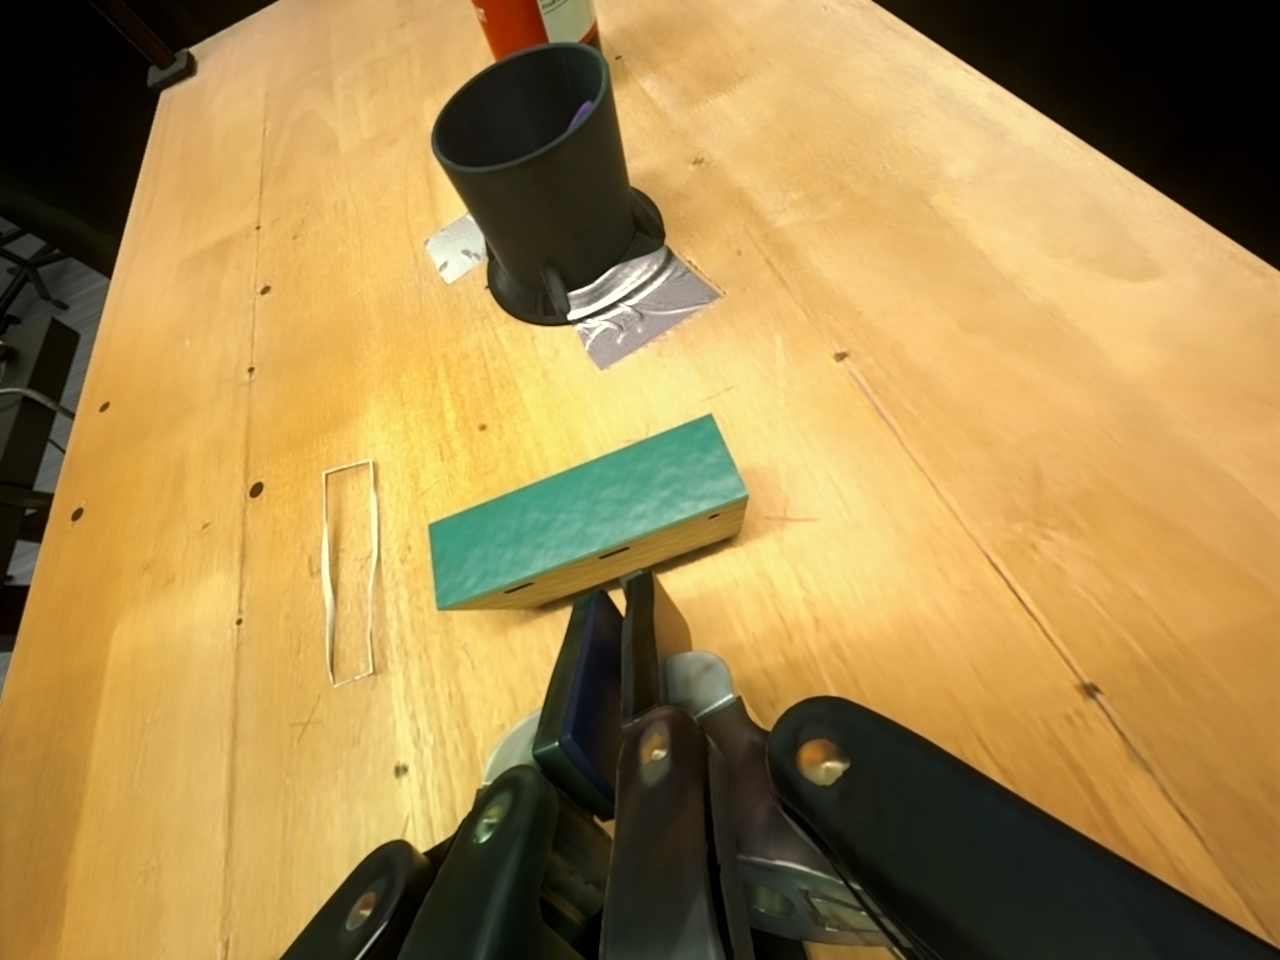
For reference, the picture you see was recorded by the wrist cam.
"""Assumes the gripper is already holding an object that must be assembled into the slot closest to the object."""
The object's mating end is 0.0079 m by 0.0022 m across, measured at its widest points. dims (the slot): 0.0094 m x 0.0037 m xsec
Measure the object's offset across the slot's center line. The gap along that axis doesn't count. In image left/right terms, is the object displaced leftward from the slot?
No
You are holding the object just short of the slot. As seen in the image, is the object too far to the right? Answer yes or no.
Yes
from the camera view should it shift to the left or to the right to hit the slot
to the left
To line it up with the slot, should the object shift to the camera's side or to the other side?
the other side
